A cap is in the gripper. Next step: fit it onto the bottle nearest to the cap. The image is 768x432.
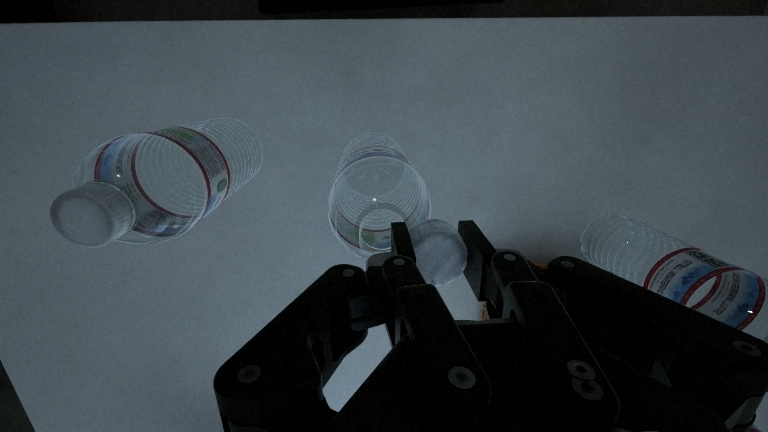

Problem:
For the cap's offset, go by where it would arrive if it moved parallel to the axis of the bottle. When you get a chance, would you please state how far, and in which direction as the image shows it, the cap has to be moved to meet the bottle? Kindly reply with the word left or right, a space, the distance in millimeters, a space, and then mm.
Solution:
left 22 mm
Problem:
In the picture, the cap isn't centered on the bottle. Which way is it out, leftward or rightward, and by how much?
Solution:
Rightward, 22 mm
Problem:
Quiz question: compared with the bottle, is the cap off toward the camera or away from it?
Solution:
Away from it
